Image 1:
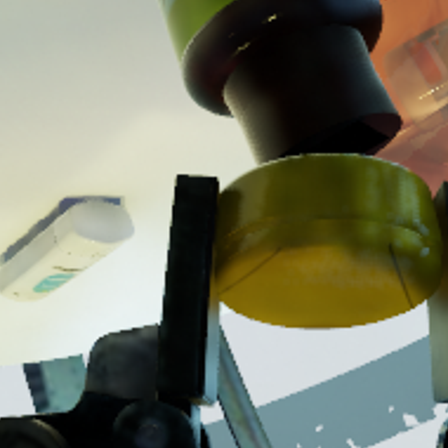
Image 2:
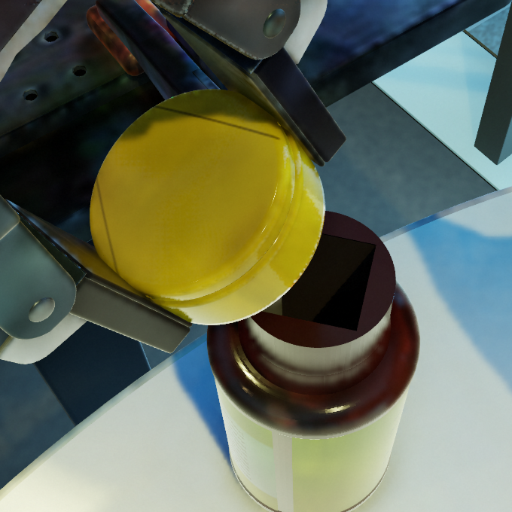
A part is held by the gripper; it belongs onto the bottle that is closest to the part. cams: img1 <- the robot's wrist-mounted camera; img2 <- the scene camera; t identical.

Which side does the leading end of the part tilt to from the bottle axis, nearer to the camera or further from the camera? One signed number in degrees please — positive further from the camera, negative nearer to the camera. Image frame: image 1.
18

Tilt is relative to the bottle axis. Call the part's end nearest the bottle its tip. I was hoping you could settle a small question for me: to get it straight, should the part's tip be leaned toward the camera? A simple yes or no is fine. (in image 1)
Yes

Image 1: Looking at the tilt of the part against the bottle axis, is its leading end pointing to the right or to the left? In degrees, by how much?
Right, 18°

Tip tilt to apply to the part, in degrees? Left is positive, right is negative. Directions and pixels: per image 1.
+18°

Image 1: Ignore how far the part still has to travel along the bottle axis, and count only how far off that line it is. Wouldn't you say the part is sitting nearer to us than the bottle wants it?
Yes

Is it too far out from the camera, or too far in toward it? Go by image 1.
Too far in toward the camera, 16 mm.

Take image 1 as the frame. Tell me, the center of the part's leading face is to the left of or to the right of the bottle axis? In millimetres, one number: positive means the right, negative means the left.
-7
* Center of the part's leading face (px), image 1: [324, 214]
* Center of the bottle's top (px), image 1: [333, 154]
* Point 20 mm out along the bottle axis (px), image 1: [373, 235]
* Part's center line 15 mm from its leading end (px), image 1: [327, 288]
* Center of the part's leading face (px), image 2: [227, 225]
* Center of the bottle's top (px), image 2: [317, 276]
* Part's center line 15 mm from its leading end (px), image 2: [185, 189]
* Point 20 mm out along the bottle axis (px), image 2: [319, 222]
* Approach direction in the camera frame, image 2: [-0.09, 0.42, 0.90]
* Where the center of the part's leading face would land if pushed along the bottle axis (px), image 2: [233, 266]
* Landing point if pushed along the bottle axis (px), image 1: [292, 144]

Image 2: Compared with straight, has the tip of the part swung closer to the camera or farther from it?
farther

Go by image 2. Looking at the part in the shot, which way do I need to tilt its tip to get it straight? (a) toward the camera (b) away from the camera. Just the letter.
a

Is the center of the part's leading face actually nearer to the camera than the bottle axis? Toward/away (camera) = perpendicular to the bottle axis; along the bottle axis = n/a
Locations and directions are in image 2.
No

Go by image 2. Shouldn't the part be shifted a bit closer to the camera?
Yes
